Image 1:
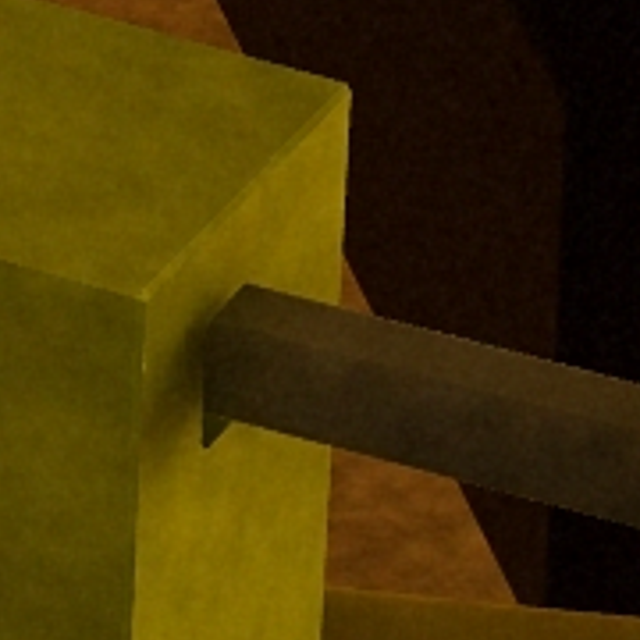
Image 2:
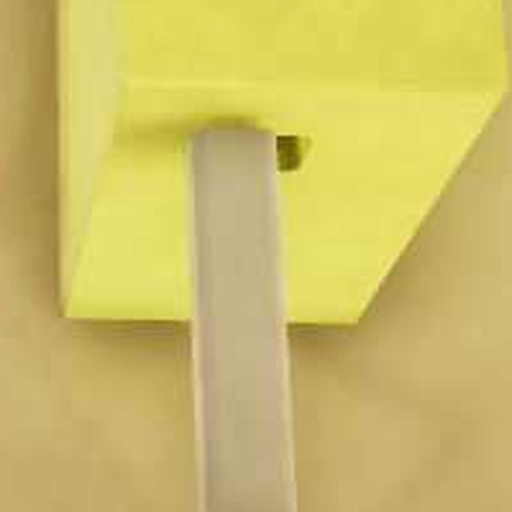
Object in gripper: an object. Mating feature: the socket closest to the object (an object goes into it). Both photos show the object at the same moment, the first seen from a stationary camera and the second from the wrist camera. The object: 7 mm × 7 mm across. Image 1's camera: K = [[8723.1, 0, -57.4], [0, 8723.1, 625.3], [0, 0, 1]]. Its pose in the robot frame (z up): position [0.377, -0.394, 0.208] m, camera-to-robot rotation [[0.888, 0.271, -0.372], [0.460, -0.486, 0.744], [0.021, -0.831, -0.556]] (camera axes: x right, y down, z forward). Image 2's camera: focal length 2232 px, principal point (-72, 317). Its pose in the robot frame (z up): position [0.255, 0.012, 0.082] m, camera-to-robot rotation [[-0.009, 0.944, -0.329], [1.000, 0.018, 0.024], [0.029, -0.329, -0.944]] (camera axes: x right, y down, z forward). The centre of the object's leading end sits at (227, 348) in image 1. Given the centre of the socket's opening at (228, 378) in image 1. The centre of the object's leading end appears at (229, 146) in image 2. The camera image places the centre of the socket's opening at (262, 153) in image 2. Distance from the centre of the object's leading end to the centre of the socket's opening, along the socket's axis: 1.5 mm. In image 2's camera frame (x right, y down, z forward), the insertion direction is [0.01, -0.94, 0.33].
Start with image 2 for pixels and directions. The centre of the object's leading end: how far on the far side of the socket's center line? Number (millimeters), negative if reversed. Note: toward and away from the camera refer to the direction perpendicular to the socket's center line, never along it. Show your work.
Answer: Image 2: leading end at (229, 146), socket at (262, 153)
Image 1: leading end at (227, 348), socket at (228, 378)
Let g be the gap along the axis, d the offset away from image 2's camera, and s the offset to the right in image 2
s ≈ -2.7 mm
In image 2 it looks -0.8 mm out along the axis: 0.92 g + 0.39 d = -0.8
In image 1 it looks -1.9 mm across the axis (down is positive): 0.71 d - 0.7 s = -1.9
Solving: g = 1.4 mm, d = -5.3 mm
=> -5.3
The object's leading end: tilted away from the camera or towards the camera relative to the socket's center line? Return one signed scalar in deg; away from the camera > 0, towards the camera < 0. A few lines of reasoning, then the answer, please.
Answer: If it were straight, the object would be seen about 67° from end-on
It's seen about 65° from end-on
Its rear end leans 67 - 65 = 2° towards the camera, so its leading end points away from the camera
=> 2
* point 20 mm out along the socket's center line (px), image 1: (508, 459)
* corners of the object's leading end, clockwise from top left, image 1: (251, 276), (250, 367), (203, 420), (203, 328)
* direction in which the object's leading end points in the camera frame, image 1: [-0.89, -0.25, 0.38]
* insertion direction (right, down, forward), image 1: [-0.89, -0.27, 0.37]
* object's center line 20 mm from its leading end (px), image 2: (240, 372)
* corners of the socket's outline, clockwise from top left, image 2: (224, 134), (315, 136), (298, 171), (210, 170)
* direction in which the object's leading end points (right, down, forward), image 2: [0.01, -0.94, 0.35]
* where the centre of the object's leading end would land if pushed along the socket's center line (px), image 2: (229, 130)
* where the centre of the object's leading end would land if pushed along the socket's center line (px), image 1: (207, 342)
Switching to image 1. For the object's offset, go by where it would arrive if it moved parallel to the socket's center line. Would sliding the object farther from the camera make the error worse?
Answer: No
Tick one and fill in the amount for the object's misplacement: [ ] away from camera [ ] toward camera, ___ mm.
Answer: Toward camera, 5.7 mm
